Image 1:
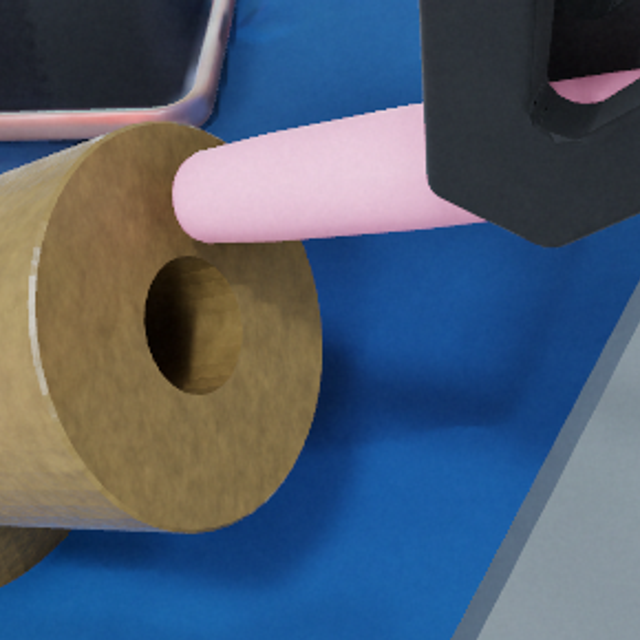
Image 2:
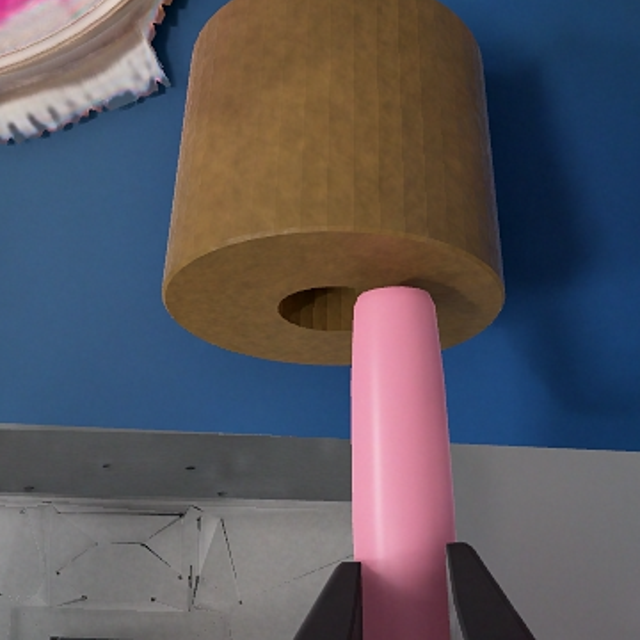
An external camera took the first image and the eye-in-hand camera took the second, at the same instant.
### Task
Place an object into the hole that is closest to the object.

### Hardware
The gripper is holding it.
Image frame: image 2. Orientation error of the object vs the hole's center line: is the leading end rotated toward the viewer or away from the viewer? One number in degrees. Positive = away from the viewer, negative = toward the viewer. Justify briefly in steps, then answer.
If it were straight, the object would be seen about 66° from end-on
It's seen about 74° from end-on
Its rear end leans 74 - 66 = 8° away from the viewer, so its leading end points toward the viewer
So: -8
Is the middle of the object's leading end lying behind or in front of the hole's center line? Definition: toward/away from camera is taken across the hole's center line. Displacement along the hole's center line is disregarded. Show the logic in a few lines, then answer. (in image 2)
Image 2: leading end at [393, 297], hole at [335, 310]
Image 1: leading end at [198, 198], hole at [195, 325]
Let g be the gap along the axis, d the offset away from image 2's camera, and s the offset to the right in image 2
s ≈ 9.0 mm
In image 2 it looks -2.0 mm out along the axis: 0.92 g + 0.39 d - 0.01 s = -2.0
In image 1 it looks -16.2 mm across the axis (down is positive): 0.84 d - 0.54 s = -16.2
Solving: g = 3.6 mm, d = -13.5 mm
So: In front
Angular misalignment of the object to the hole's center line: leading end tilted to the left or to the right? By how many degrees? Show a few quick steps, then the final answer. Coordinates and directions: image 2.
Leading end at [393, 297]
30 mm back along its center line: [403, 515]
If it were straight, that would be at [399, 512]
The difference has a component of 5.8 px to the right
At about 7.67 px/mm, that's 5.8 / 7.67 = 0.8 mm
Its rear end leans asin(0.8 / 30) = 2° that way, so its leading end points to the left
So: 2° left
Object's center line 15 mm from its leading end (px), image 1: [298, 184]
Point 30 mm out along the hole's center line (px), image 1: [390, 293]
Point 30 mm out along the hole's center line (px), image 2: [332, 503]
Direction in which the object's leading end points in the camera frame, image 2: [-0.04, -0.93, 0.37]
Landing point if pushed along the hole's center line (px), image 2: [393, 274]
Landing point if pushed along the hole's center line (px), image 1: [177, 204]
